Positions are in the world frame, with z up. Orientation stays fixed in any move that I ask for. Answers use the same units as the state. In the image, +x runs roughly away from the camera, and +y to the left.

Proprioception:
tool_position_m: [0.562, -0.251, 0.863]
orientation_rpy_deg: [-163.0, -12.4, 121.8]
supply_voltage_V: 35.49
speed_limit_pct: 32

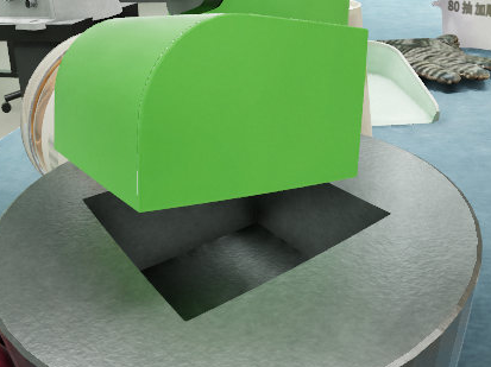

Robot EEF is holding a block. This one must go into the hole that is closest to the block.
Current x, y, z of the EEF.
[0.562, -0.251, 0.863]
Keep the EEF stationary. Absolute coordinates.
[0.562, -0.251, 0.863]
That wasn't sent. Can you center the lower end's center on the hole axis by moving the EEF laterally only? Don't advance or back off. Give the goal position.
[0.558, -0.259, 0.863]
